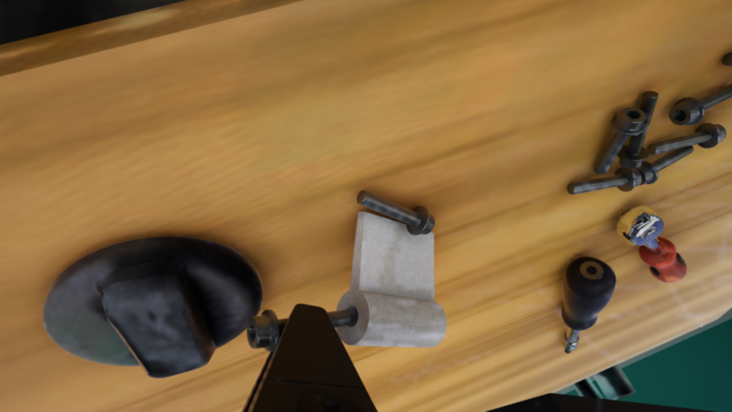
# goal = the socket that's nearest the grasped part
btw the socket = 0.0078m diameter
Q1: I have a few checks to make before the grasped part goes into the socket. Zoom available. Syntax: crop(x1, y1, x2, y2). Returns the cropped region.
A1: crop(300, 270, 400, 370)
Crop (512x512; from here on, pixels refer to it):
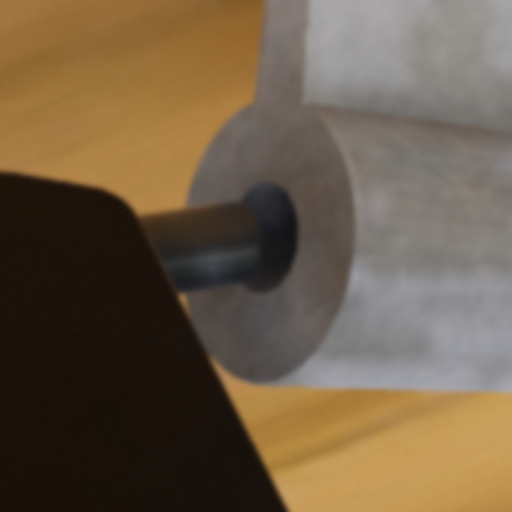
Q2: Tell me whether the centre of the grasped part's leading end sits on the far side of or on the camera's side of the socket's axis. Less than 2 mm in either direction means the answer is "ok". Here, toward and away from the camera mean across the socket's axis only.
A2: ok
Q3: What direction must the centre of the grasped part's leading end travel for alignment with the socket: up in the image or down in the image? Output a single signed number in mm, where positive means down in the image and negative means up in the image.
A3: -0.4
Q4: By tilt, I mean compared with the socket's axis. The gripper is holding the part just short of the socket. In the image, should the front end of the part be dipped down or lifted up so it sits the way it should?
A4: down
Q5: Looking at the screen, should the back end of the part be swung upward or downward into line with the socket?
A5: upward
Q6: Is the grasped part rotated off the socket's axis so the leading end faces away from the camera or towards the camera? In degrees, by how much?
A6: 3° towards
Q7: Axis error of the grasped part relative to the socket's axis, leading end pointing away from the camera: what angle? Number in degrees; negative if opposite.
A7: -3
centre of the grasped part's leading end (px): [241, 240]
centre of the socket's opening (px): [263, 237]
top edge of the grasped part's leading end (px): [238, 199]
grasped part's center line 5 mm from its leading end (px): [183, 250]
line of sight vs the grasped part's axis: 55°
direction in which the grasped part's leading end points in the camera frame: [0.78, 0.04, 0.62]
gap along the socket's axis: 2.1 mm
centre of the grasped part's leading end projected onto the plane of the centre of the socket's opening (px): [263, 242]
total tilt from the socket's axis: 12°
